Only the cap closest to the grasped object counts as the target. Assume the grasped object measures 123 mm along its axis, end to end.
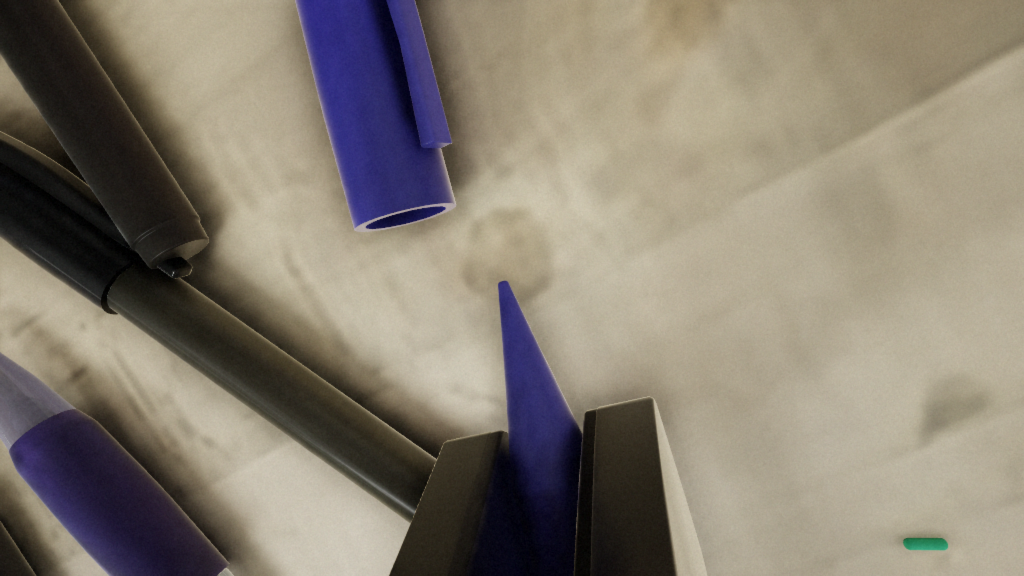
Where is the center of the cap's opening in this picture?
(406, 217)

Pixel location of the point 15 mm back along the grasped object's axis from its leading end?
(541, 426)

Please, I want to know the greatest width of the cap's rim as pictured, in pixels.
82

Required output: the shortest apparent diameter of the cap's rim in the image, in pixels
12

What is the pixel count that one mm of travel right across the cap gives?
8.8

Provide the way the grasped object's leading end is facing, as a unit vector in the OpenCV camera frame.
[-0.26, -0.96, 0.08]

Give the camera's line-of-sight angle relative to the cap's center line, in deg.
81.8

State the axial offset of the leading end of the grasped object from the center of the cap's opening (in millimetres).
9.8

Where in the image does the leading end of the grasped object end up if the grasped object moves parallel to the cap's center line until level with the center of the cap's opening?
(477, 187)

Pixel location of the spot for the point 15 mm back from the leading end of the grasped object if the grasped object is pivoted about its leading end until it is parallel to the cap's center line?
(540, 423)

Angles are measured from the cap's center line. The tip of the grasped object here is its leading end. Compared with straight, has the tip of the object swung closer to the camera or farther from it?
farther

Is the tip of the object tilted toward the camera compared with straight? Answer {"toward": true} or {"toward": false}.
{"toward": false}

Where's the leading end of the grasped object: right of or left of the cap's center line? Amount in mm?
8.2 mm right

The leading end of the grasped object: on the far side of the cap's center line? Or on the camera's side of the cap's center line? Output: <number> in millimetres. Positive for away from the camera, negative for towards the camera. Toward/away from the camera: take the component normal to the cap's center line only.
-8.1
